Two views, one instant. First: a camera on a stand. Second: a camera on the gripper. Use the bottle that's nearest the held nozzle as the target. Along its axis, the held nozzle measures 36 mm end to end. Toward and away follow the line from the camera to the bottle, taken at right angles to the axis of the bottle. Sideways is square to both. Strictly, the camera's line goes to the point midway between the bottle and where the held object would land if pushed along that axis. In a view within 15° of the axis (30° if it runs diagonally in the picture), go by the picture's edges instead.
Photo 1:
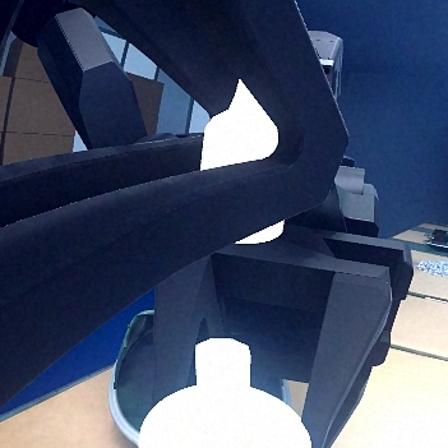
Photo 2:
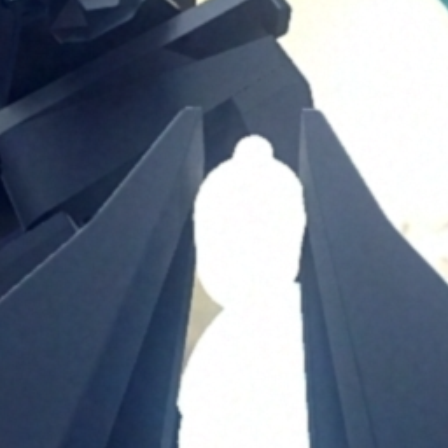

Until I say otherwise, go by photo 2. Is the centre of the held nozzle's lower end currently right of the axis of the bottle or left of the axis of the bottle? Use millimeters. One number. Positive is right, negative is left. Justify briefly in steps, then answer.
Leading end at [248, 253], bottle at [260, 337]
Gap along the axis ≈ 28.7 mm
Pushed straight on, it lands at [277, 335]
Its miss has a component of 17.2 px right
Scale that way ≈ 5.58 px/mm
Offset = 17.2 / 5.58 = 3.1 mm
So: 3.1

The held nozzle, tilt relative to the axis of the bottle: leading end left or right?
left

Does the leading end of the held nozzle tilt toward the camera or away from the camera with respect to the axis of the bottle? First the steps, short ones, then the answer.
If it were straight, the held nozzle would be seen about 31° from end-on
It's seen about 19° from end-on
Its top leans 31 - 19 = 12° toward the camera, so its leading end points away from the camera
So: away
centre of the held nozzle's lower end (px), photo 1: [239, 224]
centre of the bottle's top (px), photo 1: [222, 350]
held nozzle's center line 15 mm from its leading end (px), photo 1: [247, 148]
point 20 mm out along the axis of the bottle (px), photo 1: [226, 264]
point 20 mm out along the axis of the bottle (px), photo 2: [239, 283]
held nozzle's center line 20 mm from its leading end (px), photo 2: [247, 200]
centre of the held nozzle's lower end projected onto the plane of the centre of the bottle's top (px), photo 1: [232, 356]

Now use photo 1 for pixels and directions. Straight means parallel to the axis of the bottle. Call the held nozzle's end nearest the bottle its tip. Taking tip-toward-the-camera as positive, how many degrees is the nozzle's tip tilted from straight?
-14 degrees

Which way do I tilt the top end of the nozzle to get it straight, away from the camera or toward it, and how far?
Away from the camera, 14 degrees

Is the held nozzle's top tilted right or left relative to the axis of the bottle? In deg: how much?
1° left
